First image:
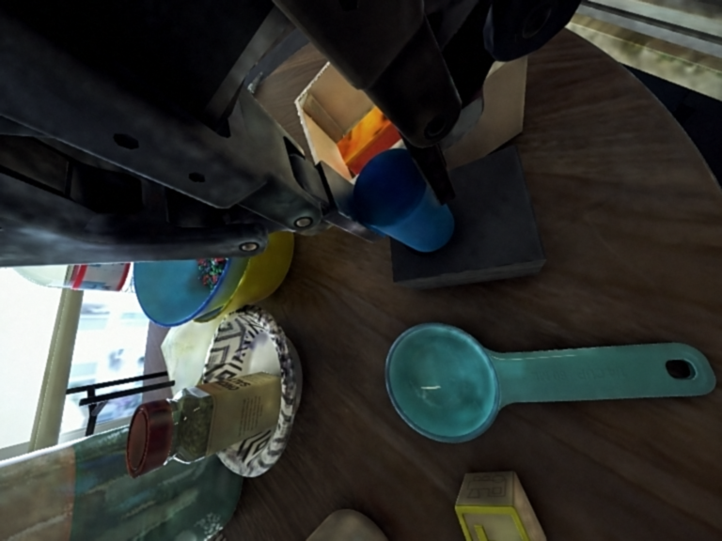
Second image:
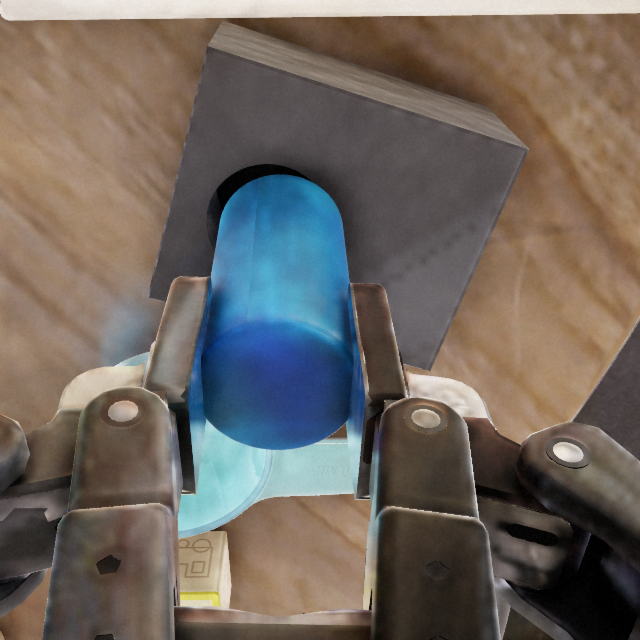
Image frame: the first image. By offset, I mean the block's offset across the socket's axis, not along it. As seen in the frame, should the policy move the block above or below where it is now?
Below
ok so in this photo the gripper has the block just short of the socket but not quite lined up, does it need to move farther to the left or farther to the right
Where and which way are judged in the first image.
farther to the left
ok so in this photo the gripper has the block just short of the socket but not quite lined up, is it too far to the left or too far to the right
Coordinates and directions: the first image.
too far to the right
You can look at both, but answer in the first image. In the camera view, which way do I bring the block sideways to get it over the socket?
To the left
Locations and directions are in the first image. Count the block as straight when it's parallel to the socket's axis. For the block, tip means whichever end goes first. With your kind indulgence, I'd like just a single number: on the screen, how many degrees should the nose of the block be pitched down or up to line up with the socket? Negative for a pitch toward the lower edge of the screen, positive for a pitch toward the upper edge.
-6°
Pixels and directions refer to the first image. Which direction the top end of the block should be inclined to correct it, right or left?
It should be inclined to the left.
